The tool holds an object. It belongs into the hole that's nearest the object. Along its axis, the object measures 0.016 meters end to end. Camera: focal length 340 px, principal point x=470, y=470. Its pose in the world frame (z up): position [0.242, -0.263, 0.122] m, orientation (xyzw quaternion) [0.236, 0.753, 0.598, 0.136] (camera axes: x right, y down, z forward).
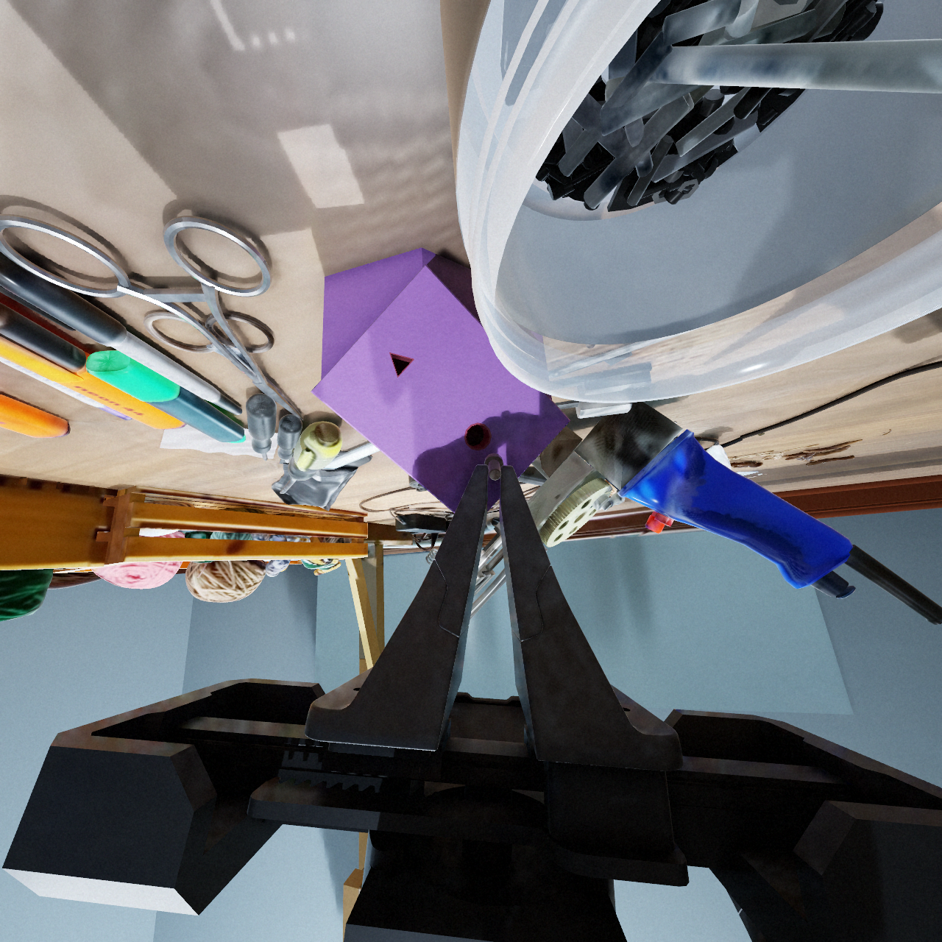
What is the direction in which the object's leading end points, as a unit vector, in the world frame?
[0.38, 0.77, -0.51]
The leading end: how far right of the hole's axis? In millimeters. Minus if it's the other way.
3.6
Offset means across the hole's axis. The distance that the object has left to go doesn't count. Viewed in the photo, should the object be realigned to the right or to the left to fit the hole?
Left
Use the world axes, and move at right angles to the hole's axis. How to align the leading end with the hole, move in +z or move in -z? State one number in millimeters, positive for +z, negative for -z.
-7.4
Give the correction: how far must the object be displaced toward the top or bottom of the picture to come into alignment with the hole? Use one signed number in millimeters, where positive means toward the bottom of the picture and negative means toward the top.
-8.2 mm
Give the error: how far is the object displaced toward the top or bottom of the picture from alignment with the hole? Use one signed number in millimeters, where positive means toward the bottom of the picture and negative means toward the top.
+8.2 mm
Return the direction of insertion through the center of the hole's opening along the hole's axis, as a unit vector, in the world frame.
[0.60, 0.68, -0.43]
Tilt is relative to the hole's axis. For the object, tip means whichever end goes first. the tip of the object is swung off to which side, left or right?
right
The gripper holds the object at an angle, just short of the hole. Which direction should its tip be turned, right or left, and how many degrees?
Left, 13 degrees
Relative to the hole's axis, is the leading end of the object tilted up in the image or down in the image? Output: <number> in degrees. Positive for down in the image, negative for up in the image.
-6
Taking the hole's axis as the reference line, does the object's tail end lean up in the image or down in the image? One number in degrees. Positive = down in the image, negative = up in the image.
6
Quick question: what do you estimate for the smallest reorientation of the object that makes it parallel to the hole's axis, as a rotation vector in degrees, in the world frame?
[1, -8, -12]
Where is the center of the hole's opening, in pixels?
x=477, y=436
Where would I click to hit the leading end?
x=493, y=461
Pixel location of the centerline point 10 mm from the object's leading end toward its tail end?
x=494, y=469
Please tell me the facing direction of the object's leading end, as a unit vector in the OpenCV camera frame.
[0.03, -0.28, 0.96]
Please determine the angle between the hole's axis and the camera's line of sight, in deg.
13
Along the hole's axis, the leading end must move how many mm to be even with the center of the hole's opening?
Can't tell exactly from nearly end-on: about 2 to 17 mm. A side view would settle it.
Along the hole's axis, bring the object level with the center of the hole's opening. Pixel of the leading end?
x=486, y=457
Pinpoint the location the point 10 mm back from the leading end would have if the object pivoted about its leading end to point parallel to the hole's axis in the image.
x=501, y=466
